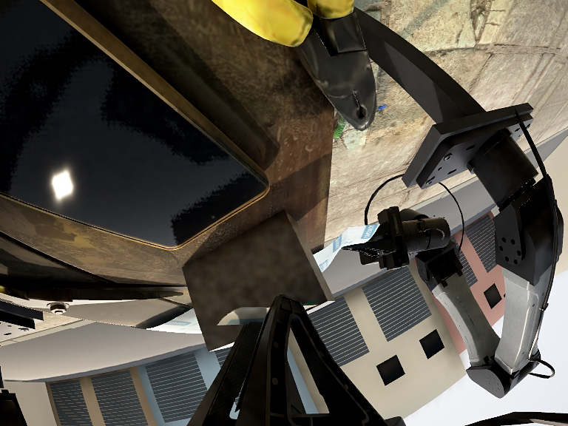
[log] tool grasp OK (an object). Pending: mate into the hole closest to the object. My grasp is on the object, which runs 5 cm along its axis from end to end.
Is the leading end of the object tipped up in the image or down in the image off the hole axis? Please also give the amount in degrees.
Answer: 1.3° up
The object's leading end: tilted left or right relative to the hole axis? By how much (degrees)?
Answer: 26.4° right
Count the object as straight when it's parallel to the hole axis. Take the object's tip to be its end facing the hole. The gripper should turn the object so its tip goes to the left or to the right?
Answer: So the tip goes to the left.
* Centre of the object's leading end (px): (303, 311)
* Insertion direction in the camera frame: [0.33, 0.31, 0.89]
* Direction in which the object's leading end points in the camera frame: [0.71, 0.21, 0.67]
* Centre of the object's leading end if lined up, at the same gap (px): (287, 308)
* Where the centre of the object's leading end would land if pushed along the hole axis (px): (314, 310)
